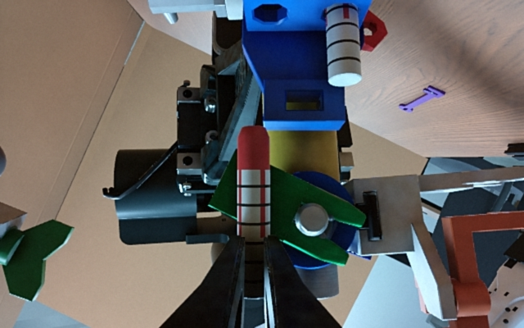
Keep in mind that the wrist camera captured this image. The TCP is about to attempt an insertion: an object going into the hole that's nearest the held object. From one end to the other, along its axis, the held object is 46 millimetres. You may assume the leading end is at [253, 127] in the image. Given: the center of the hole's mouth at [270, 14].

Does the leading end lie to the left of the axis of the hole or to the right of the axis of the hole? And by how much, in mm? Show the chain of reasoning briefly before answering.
Leading end at [253, 127], hole at [270, 14]
Gap along the axis ≈ 33.0 mm
Pushed straight in, it lands at [253, 17]
Its miss has a component of 17.1 px left
Scale that way ≈ 3.44 px/mm
Offset = 17.1 / 3.44 = 5.0 mm
=> left, 5.0 mm
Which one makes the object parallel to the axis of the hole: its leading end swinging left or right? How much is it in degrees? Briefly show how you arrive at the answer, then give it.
Leading end at [253, 127]
30 mm back along its center line: [253, 235]
If it were straight, that would be at [253, 236]
The difference has a component of 0.2 px left
At about 3.68 px/mm, that's 0.2 / 3.68 = 0.1 mm
Its tail end leans asin(0.1 / 30) = 0° that way
=> 0°
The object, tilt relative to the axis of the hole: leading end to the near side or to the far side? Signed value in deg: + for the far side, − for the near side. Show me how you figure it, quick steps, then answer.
If it were straight, the object would be seen about 76° from end-on
It's seen about 82° from end-on
Its tail end leans 82 - 76 = 6° to the far side, so its leading end points to the near side
=> -6
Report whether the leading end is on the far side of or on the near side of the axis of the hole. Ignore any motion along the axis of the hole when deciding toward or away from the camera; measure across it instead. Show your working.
Leading end at [253, 127], hole at [270, 14]
Gap along the axis ≈ 33.0 mm
Pushed straight in, it lands at [253, 17]
Its miss has a component of 2.7 px to the far side
Scale that way ≈ 1.9 px/mm
Offset = 2.7 / 1.9 = 1.4 mm
=> far side
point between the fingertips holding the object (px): [254, 251]
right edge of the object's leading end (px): [267, 127]
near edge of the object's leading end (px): [253, 125]
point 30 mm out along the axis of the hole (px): [271, 115]
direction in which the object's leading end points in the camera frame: [0.00, -1.00, 0.04]
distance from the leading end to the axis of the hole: 5.2 mm
